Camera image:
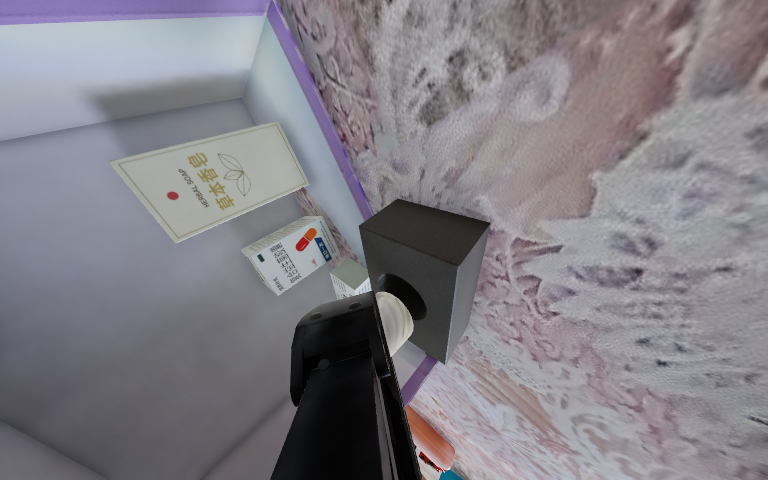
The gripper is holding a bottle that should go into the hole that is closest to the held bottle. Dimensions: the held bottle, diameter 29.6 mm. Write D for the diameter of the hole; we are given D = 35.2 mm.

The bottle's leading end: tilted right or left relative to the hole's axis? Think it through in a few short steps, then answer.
Leading end at [394, 312]
10 mm back along its center line: [382, 322]
If it were straight, that would be at [383, 324]
The difference has a component of 2.0 px left
At about 1.87 px/mm, that's 2.0 / 1.87 = 1.1 mm
Its back end leans asin(1.1 / 10) = 6° that way, so its leading end points right
=> right
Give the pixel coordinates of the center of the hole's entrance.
[400, 297]
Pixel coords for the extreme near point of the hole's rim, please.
[411, 285]
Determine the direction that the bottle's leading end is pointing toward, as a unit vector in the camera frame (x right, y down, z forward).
[0.68, -0.40, 0.62]
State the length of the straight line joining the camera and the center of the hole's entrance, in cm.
13.8 cm
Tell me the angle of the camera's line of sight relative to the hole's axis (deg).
61 degrees
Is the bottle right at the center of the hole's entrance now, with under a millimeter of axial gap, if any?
no
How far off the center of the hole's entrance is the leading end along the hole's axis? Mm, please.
8.6 mm
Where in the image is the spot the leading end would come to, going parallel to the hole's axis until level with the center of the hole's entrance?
[403, 302]
